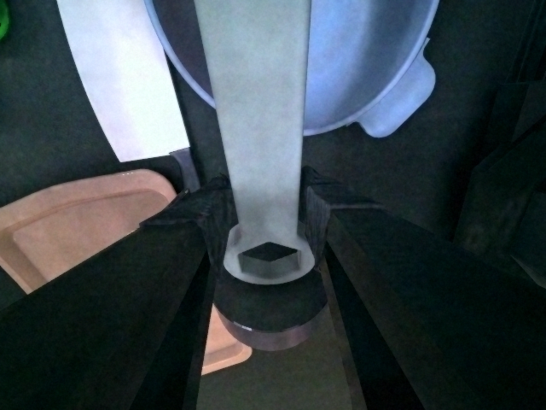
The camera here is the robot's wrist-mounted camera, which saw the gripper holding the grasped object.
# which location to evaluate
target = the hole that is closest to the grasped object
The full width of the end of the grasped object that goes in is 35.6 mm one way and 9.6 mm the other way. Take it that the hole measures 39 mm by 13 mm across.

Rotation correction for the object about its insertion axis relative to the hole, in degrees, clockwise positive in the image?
-2

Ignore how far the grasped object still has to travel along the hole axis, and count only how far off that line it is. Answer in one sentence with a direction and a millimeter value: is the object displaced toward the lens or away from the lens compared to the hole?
It is displaced 8 mm toward the lens.

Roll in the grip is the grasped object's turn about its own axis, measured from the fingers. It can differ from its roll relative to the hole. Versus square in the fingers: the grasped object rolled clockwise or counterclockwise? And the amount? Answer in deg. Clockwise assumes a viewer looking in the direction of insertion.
0°

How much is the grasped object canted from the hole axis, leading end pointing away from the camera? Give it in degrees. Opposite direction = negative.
0

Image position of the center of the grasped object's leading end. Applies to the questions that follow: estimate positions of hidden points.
(271, 275)

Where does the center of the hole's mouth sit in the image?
(270, 263)

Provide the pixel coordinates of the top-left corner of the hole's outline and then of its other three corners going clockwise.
(231, 256), (306, 249), (311, 272), (230, 279)

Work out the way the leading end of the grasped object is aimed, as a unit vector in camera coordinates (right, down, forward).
[0.03, 0.70, 0.71]

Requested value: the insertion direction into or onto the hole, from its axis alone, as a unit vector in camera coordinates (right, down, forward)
[0.02, 0.70, 0.71]

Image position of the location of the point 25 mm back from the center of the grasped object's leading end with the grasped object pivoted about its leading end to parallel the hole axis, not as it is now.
(269, 243)

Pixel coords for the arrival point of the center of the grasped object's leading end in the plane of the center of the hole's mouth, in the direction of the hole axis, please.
(271, 279)
